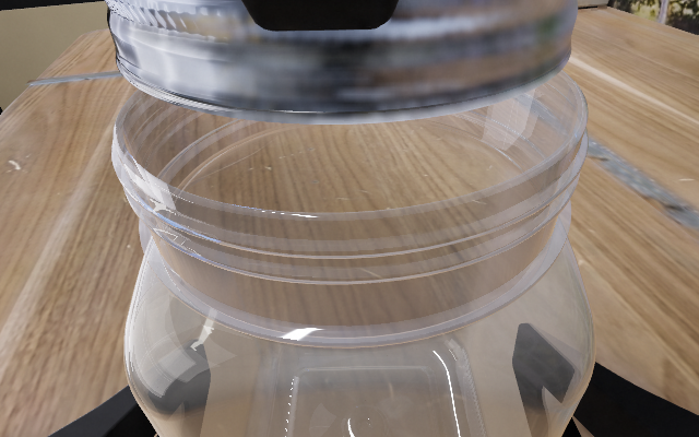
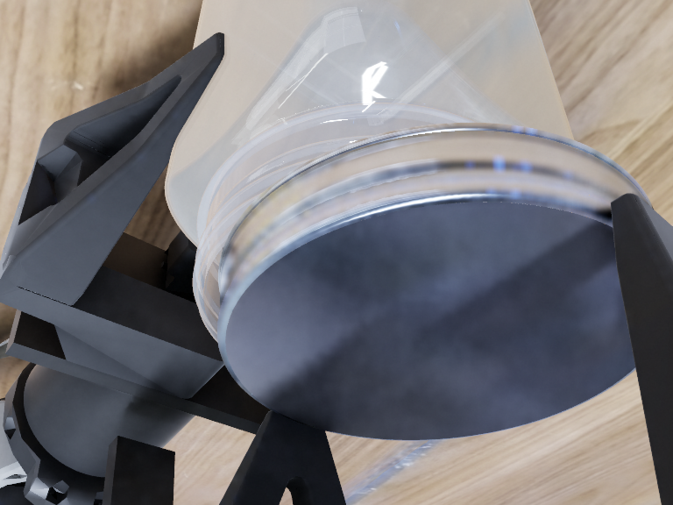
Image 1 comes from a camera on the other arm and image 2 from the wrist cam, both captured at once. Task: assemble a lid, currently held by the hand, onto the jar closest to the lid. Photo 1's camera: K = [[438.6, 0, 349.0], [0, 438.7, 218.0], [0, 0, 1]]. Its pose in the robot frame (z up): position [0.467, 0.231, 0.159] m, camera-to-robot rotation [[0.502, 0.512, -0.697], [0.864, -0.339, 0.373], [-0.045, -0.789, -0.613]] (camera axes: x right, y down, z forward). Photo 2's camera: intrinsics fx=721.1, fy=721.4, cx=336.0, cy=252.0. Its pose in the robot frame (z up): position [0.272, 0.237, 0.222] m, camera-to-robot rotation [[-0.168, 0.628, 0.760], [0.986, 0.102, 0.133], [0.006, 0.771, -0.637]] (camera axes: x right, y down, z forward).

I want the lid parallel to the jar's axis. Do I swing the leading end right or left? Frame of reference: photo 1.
Right
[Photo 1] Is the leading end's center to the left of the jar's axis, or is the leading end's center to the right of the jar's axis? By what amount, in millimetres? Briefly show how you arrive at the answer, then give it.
Leading end at (343,33), jar at (346,83)
Gap along the axis ≈ 3.6 mm
Pushed straight on, it lands at (344,51)
Its miss has a component of 0.8 px left
Scale that way ≈ 5.14 px/mm
Offset = 0.8 / 5.14 = 0.2 mm
Answer: Left, 0.2 mm
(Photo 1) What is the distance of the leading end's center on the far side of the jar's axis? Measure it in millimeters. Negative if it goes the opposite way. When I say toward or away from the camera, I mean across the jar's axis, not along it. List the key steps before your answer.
Photo 1: leading end at (343,33), jar at (346,83)
Photo 2: leading end at (433,283), jar at (375,309)
Let g be the gap along the axis, d the offset away from photo 1's camera, and s the offset to the right in photo 1
s ≈ -0.2 mm
In photo 1 it looks 9.7 mm out along the axis: 0.94 g + 0.35 d = 9.7
In photo 2 it looks -4.7 mm out along the axis: 0.82 g - 0.42 d + 0.39 s = -4.7
Solving: g = 3.6 mm, d = 18.0 mm
Answer: 18.0
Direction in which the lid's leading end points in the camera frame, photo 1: [0.02, 0.79, 0.61]
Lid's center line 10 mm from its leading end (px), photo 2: (439,325)
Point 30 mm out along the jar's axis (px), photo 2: (381,436)
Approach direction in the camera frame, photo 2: [-0.01, -0.77, 0.64]
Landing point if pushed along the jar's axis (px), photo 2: (432,269)
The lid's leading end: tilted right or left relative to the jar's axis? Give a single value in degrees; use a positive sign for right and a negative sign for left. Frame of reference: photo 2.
-1
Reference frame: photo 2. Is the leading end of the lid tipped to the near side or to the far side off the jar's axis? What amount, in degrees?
Near side, 1°
